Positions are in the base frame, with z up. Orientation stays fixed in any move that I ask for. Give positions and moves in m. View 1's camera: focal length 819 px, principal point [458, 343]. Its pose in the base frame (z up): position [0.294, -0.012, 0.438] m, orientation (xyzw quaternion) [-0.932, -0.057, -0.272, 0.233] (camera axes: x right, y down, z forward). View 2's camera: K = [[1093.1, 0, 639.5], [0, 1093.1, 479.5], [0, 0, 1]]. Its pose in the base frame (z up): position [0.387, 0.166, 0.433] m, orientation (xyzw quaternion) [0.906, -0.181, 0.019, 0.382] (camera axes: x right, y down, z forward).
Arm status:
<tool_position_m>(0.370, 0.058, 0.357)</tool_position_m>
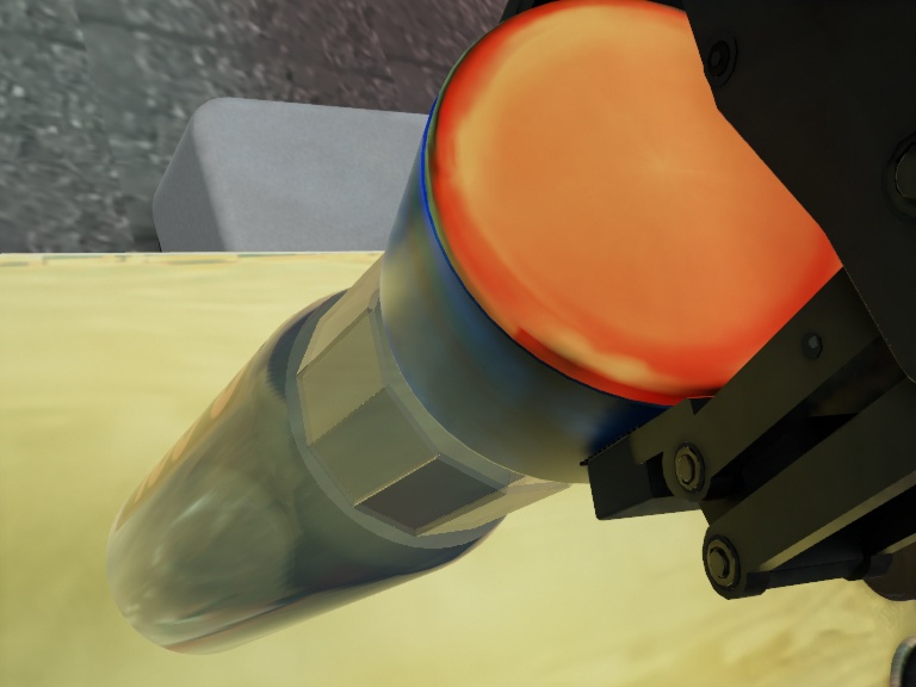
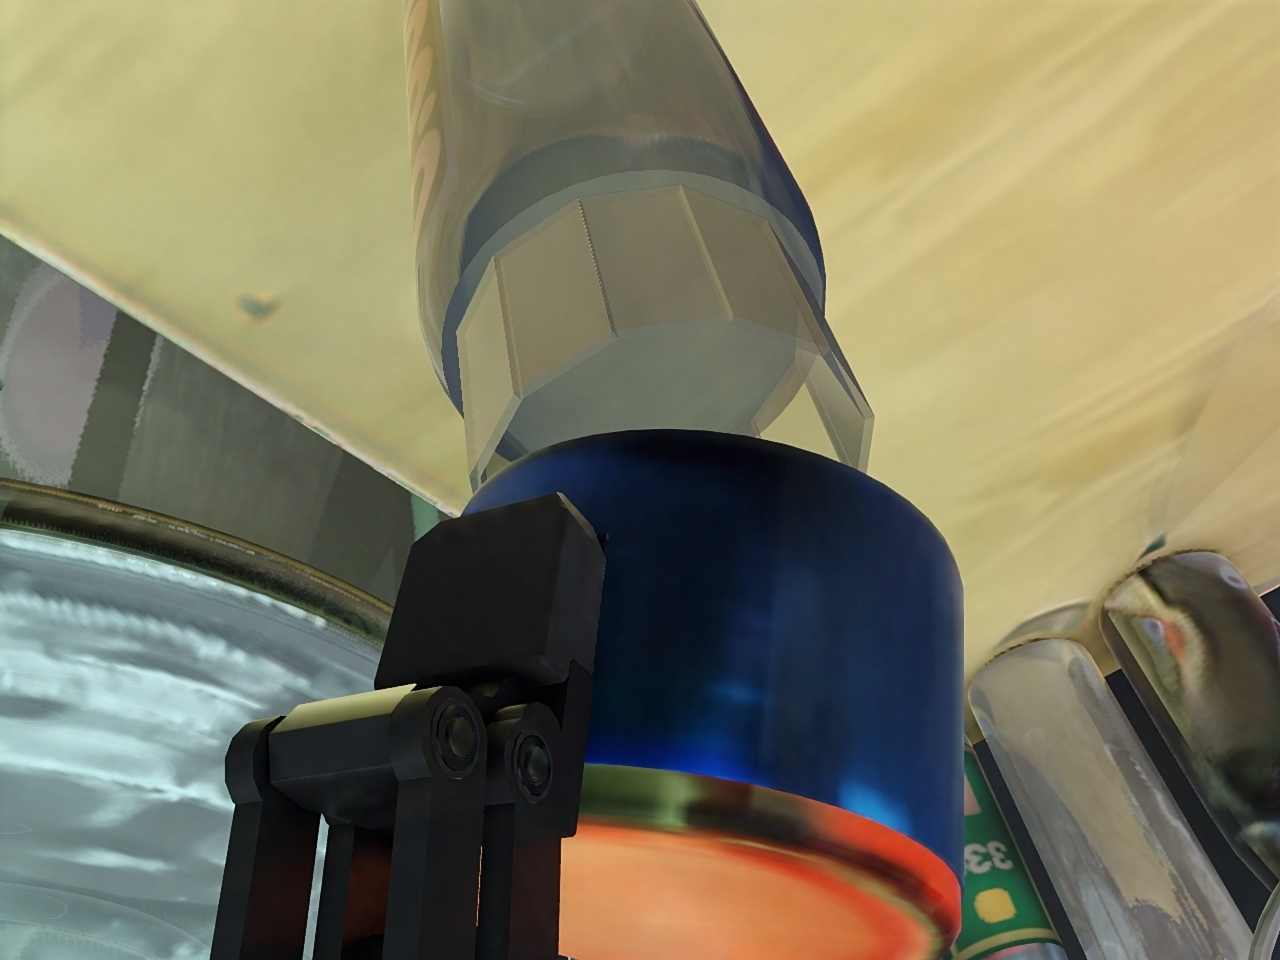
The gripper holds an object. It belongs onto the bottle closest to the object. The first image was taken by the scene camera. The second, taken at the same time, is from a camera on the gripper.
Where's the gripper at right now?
(0.370, 0.058, 0.357)

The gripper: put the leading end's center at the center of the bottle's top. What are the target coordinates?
(0.370, 0.058, 0.339)
